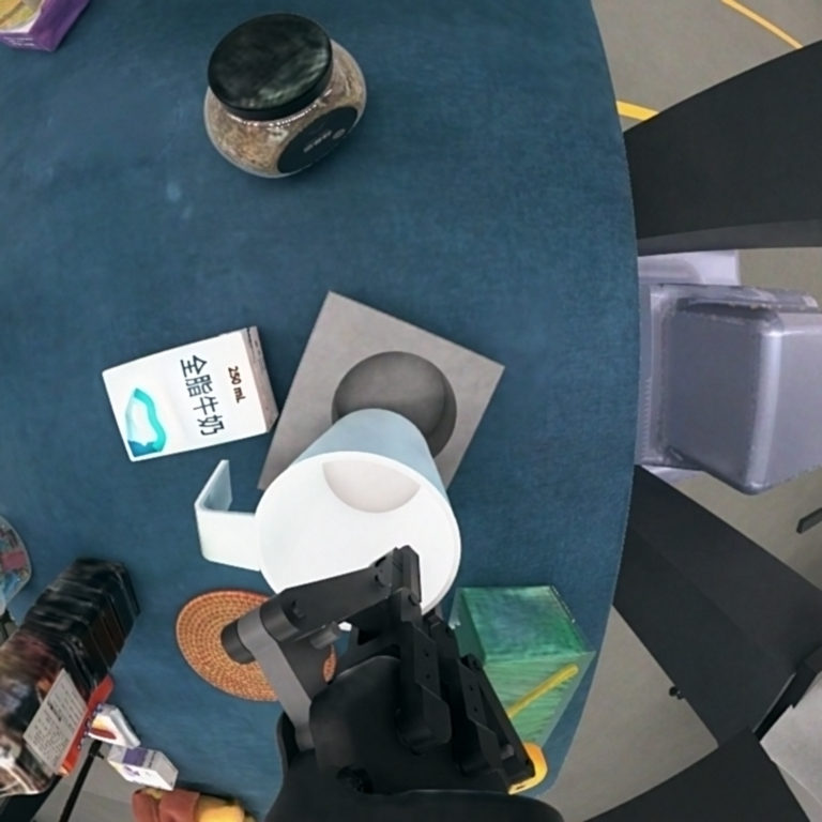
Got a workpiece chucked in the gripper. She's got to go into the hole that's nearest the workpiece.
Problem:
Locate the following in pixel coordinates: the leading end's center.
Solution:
(374,463)
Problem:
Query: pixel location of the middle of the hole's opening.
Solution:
(394,414)
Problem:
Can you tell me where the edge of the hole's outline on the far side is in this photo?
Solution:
(404,472)
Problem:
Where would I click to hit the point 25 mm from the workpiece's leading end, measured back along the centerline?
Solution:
(370,478)
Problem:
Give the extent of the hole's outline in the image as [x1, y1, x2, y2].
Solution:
[331, 351, 456, 472]
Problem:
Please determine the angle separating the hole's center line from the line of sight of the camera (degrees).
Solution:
16
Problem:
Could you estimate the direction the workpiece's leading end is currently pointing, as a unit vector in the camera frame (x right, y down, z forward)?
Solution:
[-0.01, -0.21, 0.98]
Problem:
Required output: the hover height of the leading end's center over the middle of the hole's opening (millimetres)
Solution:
4.6
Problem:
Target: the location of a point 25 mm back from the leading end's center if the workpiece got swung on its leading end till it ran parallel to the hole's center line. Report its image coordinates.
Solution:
(376,480)
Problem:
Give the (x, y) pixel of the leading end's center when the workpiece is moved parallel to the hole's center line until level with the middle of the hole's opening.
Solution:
(374,460)
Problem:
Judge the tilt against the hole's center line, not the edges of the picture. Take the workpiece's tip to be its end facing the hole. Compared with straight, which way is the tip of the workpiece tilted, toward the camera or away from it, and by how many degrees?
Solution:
Away from the camera, 4°
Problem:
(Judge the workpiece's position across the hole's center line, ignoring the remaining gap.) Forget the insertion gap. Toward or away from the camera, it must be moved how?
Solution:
Toward the camera
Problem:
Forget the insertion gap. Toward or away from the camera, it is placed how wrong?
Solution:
Too far away from the camera
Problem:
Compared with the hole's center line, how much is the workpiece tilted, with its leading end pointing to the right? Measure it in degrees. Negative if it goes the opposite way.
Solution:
6
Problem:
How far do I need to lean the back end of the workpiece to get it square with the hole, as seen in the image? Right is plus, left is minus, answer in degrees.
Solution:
6°
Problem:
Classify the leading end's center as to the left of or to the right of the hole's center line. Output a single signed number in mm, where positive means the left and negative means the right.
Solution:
17.0
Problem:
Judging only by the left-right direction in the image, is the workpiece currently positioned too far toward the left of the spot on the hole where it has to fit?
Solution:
Yes
